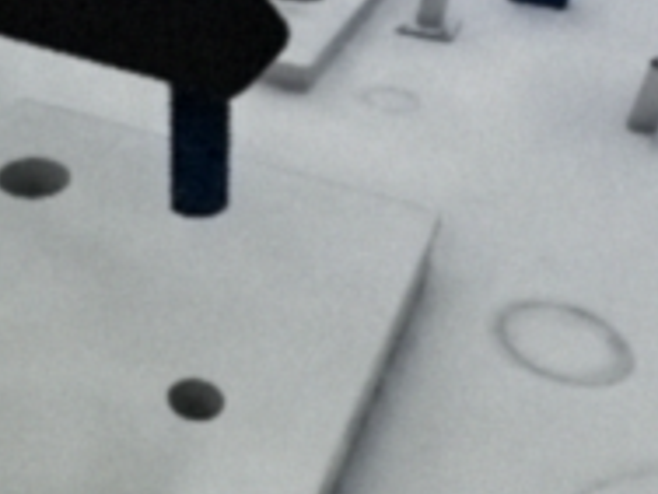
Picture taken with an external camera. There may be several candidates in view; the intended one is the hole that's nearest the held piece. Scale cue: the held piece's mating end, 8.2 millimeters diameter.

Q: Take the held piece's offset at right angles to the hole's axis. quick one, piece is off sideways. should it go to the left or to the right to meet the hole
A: to the right

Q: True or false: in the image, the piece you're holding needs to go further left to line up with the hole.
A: False

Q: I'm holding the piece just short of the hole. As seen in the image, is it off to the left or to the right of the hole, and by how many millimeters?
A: To the left, 2.6 mm

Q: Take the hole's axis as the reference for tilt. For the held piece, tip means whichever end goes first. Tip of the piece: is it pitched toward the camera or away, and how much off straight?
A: Toward, 9°

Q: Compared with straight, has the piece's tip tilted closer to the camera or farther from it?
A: Closer to the camera.

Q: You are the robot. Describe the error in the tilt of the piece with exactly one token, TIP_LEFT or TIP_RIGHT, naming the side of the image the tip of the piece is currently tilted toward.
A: TIP_RIGHT

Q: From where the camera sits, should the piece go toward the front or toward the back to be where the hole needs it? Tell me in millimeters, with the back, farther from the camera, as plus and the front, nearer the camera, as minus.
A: -3.1 mm
